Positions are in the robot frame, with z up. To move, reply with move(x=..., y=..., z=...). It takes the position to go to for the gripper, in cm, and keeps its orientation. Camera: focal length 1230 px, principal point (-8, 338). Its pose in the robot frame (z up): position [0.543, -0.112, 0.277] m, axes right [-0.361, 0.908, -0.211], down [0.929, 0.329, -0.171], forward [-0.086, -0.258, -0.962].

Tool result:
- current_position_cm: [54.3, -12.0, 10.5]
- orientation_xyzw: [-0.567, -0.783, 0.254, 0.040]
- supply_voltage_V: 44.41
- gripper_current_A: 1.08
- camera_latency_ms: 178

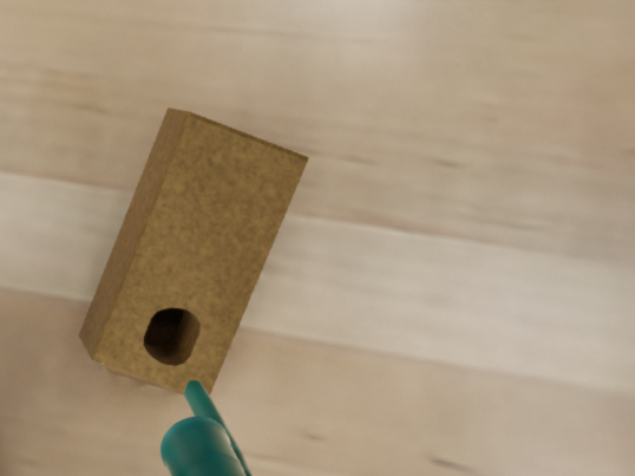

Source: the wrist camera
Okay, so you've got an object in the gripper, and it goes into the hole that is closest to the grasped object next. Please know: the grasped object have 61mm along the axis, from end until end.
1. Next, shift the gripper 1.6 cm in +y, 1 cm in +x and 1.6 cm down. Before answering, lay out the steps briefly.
Now at [54.3, -12.0, 10.5]
Move by [1.0, 1.6, -1.6]
x: 54.3 + 1.0 = 55.3
y: -12.0 + 1.6 = -10.4
z: 10.5 - 1.6 = 8.9
Answer: move(x=55.3, y=-10.4, z=8.9)
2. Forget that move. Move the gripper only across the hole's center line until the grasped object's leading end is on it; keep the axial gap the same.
move(x=53.8, y=-12.2, z=10.7)
